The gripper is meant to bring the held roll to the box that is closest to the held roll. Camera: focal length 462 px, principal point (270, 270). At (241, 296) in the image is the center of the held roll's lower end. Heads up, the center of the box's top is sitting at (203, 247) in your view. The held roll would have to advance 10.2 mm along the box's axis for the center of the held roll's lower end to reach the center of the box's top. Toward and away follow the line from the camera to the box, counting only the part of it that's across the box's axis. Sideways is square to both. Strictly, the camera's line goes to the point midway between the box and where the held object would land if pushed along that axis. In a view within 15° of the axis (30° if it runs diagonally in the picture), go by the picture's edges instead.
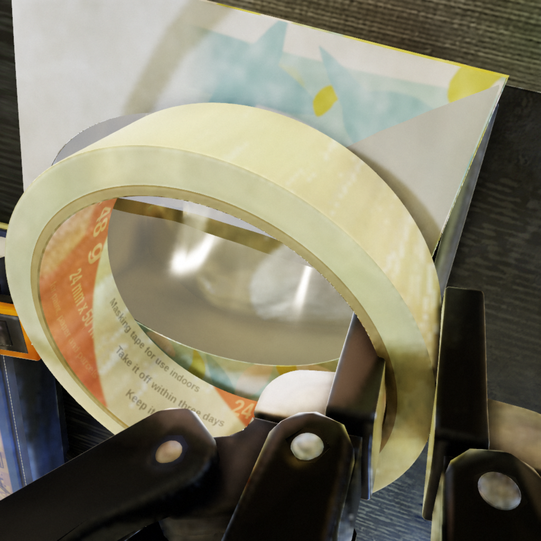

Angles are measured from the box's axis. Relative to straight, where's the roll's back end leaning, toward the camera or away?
It's leaning away from the camera.
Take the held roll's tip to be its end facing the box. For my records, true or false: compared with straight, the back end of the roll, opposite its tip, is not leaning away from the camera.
False
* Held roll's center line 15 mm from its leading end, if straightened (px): (220, 328)
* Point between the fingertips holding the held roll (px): (419, 320)
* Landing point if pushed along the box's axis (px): (253, 278)
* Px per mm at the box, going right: 3.8
